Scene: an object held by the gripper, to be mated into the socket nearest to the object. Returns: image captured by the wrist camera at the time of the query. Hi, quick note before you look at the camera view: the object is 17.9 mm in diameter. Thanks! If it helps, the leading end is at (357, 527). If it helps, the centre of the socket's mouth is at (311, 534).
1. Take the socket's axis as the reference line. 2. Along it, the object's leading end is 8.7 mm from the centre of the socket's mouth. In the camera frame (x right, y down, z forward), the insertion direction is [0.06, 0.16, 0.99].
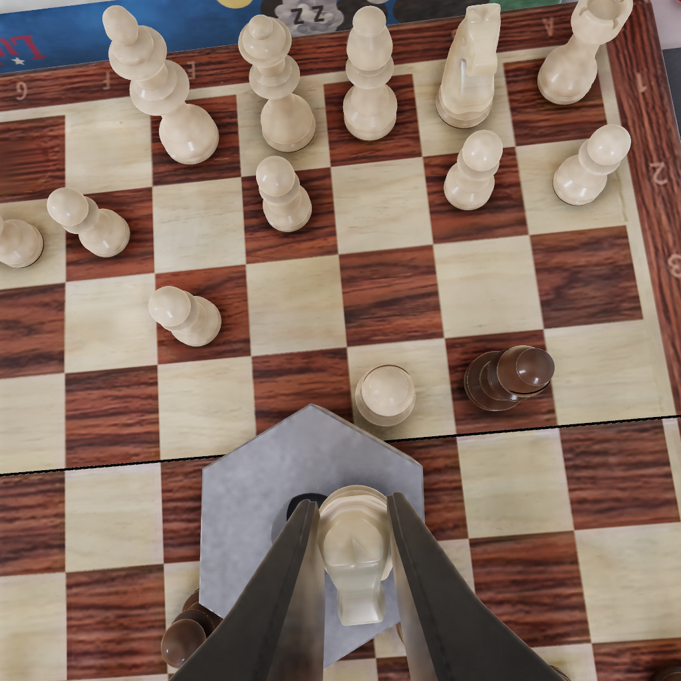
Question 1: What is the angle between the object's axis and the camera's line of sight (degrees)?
11.7°
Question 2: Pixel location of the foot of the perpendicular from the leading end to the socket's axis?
(306, 543)
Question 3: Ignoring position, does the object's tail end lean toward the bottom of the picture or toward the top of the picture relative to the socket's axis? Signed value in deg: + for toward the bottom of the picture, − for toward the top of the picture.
1.3
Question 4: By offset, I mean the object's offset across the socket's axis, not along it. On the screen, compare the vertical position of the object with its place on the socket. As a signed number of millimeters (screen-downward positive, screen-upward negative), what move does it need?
+3.3 mm
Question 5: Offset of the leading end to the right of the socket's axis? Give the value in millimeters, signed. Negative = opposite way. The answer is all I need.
10.8
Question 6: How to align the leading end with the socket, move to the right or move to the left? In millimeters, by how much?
left, 10.8 mm
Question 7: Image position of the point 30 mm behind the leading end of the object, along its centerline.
(356, 568)
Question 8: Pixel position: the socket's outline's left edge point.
(271, 534)
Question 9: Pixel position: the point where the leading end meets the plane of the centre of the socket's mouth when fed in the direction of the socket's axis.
(358, 520)
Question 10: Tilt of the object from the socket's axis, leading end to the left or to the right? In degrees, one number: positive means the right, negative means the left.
-1.5
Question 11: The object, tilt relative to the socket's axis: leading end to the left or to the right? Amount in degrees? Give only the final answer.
left, 1.5°
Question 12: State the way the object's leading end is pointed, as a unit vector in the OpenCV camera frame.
[0.03, 0.14, 0.99]
